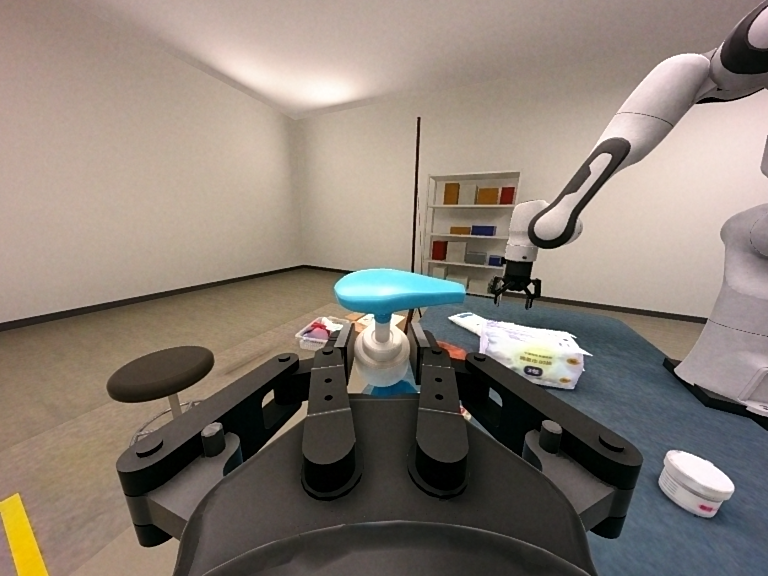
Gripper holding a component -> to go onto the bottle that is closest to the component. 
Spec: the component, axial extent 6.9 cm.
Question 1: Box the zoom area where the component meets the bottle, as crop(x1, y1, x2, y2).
crop(240, 180, 510, 450)
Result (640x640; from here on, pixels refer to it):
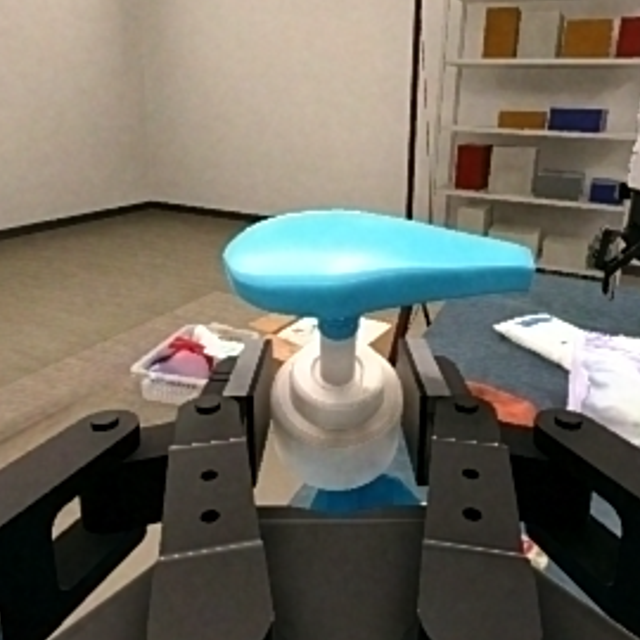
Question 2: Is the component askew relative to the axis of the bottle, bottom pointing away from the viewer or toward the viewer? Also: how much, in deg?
away, 24°
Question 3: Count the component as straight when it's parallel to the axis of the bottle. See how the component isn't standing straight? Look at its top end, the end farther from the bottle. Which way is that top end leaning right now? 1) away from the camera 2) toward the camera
2
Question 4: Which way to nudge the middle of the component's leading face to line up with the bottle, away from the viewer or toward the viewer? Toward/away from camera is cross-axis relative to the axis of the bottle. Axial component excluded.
toward
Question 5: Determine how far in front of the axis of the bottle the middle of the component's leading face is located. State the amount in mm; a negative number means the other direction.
-13.3
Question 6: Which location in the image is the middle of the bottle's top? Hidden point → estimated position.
(366, 504)
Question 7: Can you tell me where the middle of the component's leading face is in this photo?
(336, 430)
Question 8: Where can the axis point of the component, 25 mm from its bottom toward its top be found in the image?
(337, 374)
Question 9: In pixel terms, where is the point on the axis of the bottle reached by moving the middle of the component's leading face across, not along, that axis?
(368, 461)
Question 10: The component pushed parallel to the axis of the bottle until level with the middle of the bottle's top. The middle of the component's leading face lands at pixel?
(334, 470)
